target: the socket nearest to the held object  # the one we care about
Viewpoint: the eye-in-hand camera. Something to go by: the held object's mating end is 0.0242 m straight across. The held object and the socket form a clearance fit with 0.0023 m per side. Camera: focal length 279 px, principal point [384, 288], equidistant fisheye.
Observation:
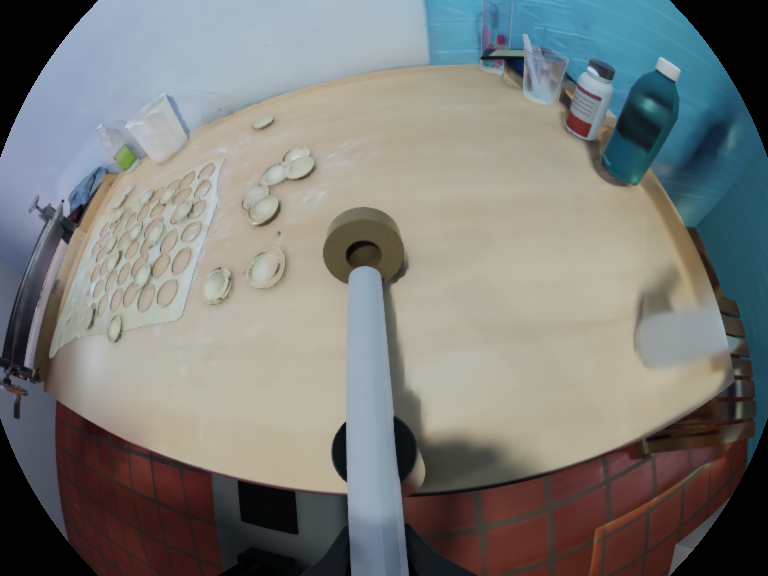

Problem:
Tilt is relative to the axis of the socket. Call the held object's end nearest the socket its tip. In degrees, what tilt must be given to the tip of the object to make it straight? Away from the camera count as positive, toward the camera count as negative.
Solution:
+3°
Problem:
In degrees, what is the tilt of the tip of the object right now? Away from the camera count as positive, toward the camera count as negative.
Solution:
-3°
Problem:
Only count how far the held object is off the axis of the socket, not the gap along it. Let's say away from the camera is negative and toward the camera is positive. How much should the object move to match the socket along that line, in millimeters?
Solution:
+4.4 mm
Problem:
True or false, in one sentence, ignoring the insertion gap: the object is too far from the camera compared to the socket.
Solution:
True, it is too far from the camera.
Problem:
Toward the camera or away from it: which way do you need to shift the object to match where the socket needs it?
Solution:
Toward
